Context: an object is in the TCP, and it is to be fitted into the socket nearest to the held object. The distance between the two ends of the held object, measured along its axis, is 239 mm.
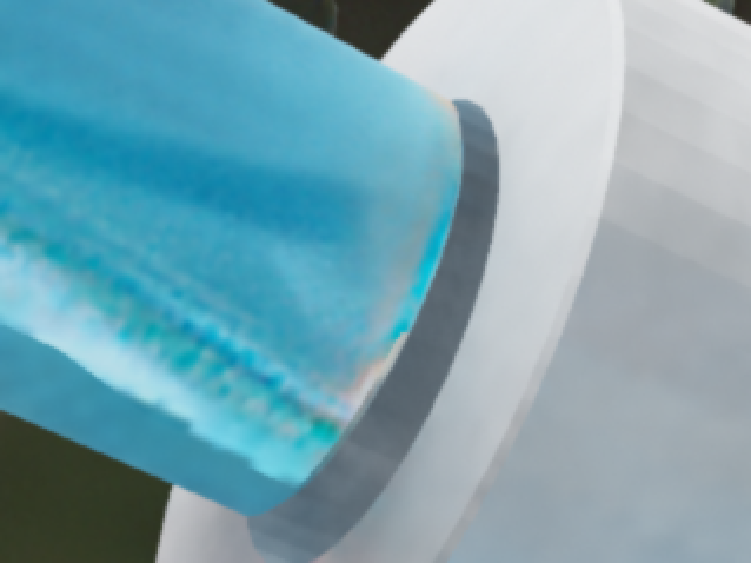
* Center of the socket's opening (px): [368, 326]
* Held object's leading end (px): [357, 304]
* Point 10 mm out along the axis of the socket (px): [257, 278]
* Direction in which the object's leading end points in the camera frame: [0.80, 0.47, 0.37]
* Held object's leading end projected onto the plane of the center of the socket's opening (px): [370, 310]
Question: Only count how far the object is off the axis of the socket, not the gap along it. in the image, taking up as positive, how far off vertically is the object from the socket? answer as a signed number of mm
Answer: +1.2 mm
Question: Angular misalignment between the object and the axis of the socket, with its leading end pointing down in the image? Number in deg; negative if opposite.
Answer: 1
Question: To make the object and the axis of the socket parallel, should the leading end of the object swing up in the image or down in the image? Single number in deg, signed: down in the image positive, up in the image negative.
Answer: -1
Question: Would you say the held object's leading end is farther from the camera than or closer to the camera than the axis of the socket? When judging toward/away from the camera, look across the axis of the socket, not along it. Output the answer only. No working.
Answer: Farther
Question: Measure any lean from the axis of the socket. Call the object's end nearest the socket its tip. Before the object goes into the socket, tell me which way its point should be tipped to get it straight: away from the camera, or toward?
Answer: Away
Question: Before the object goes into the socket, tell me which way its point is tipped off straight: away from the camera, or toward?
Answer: Toward
